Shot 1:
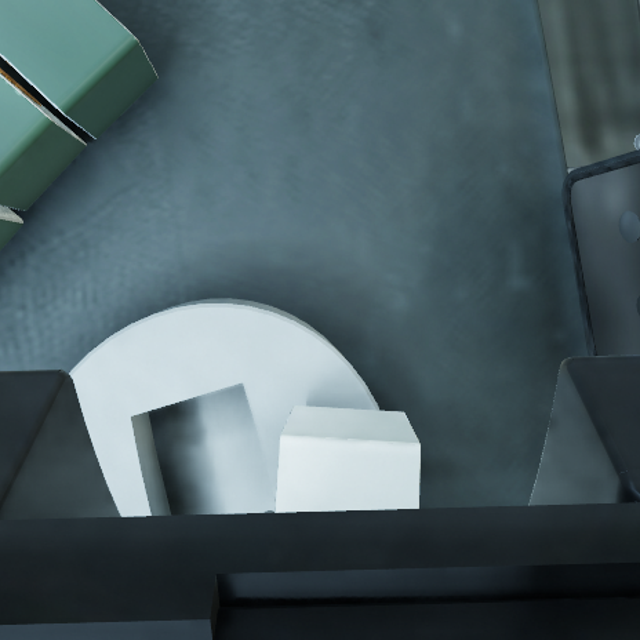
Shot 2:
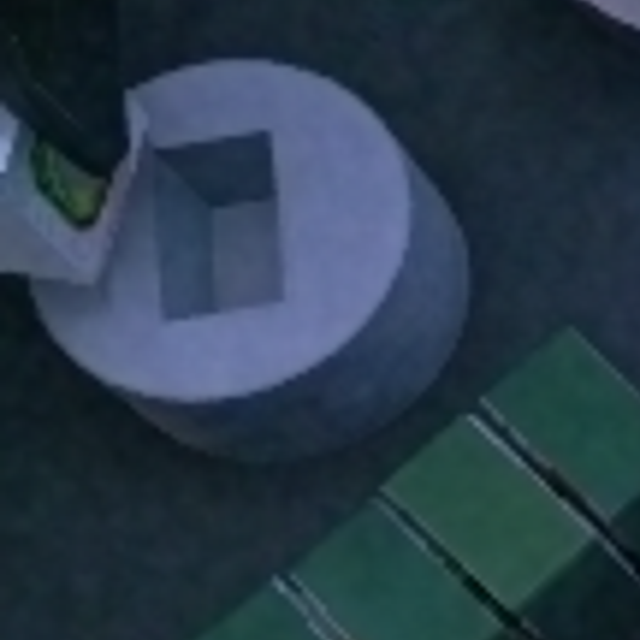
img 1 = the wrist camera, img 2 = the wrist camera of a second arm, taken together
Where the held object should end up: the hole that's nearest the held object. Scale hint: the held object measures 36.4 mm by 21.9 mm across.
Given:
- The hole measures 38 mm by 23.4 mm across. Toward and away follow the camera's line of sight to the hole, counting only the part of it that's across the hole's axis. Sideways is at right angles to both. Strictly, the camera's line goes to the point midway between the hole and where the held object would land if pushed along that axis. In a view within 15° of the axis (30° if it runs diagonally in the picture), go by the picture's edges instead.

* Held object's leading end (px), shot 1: (343, 510)
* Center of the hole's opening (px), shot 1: (211, 497)
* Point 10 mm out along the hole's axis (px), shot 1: (207, 512)
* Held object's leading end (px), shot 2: (66, 191)
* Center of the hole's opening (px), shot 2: (217, 225)
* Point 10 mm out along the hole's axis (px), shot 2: (189, 198)
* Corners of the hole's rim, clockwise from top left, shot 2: (150, 150), (271, 129), (285, 301), (161, 323)
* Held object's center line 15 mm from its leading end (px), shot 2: (27, 152)
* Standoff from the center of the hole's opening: 7.3 mm
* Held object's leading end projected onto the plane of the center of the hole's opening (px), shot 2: (88, 211)
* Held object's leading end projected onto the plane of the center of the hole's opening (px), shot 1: (340, 499)
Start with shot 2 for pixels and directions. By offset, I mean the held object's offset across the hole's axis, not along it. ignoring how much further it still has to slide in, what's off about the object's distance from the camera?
it's too far
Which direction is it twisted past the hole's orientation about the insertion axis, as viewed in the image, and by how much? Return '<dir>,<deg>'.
clockwise,19
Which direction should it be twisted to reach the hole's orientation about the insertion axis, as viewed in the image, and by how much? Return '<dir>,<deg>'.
counterclockwise,19
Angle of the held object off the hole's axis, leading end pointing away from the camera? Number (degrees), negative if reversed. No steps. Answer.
5
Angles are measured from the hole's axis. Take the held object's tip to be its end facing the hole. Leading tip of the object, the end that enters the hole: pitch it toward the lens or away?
Toward the lens
